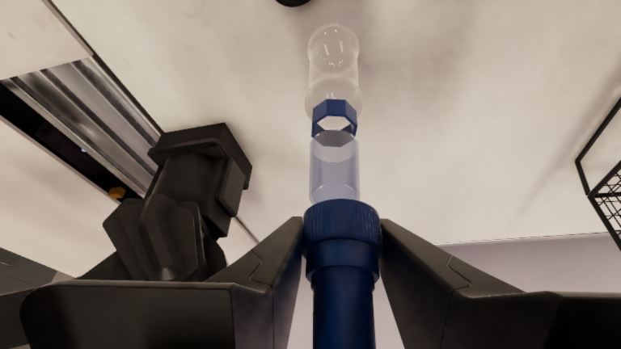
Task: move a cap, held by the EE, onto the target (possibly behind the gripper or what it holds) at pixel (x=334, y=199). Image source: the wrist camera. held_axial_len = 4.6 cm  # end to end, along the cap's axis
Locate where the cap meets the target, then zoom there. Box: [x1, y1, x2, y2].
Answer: [170, 79, 440, 349]
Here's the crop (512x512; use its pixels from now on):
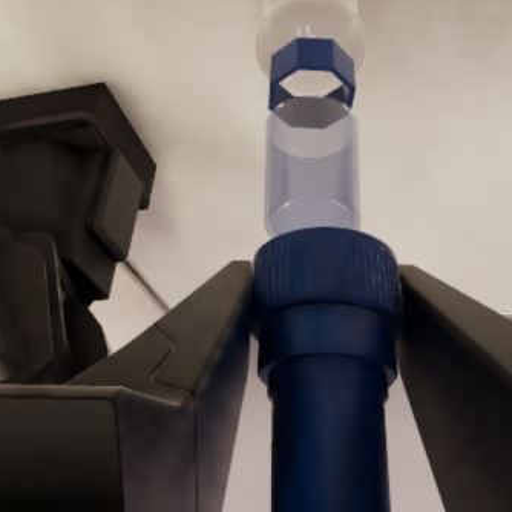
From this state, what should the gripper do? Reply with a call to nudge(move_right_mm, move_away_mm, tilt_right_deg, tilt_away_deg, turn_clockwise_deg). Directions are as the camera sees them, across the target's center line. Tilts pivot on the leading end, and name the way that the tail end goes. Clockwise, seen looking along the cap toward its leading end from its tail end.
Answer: nudge(-2.3, 2.4, 0, 1, 0)
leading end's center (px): [323, 266]
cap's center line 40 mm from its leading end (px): [330, 499]
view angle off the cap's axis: 60 degrees
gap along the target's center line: 10.6 mm
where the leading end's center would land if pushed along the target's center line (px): [322, 221]
